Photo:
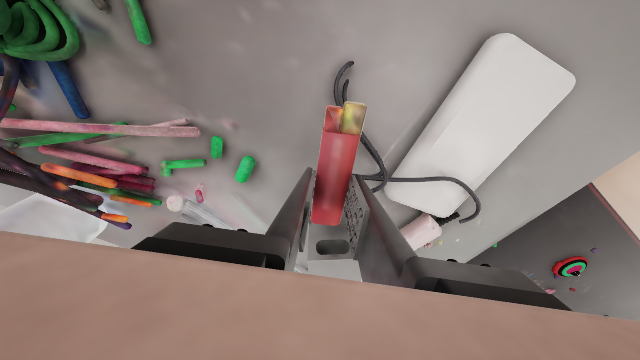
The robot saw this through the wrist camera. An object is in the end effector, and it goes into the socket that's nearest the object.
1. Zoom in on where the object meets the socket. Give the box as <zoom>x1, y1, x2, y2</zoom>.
<zoom>240, 120, 450, 330</zoom>
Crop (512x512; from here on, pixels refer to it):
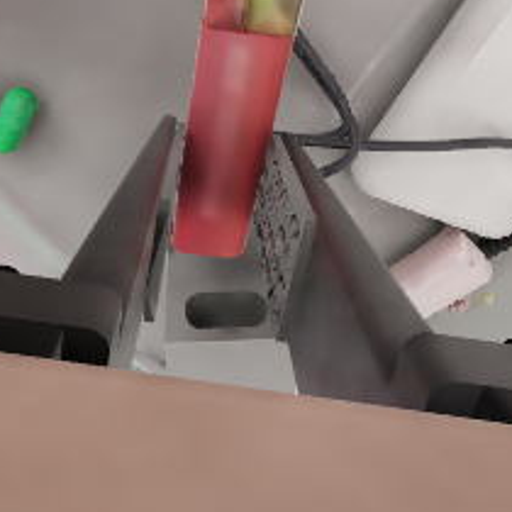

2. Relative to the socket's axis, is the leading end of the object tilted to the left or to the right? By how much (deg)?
9 degrees left

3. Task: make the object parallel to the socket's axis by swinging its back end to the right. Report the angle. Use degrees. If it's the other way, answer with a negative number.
-9

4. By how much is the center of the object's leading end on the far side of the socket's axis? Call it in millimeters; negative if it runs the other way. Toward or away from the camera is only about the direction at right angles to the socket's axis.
8.8

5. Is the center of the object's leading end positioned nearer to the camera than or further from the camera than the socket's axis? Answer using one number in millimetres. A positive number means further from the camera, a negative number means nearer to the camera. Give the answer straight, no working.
8.8

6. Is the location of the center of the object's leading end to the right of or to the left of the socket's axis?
Left
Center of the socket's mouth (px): (225, 309)
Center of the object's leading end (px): (207, 245)
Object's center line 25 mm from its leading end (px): (220, 174)
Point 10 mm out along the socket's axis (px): (225, 284)
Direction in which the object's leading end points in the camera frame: [-0.13, 0.85, 0.51]
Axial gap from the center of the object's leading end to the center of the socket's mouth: 16.8 mm
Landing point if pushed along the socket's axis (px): (208, 286)
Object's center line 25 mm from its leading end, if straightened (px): (205, 173)
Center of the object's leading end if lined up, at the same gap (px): (225, 266)
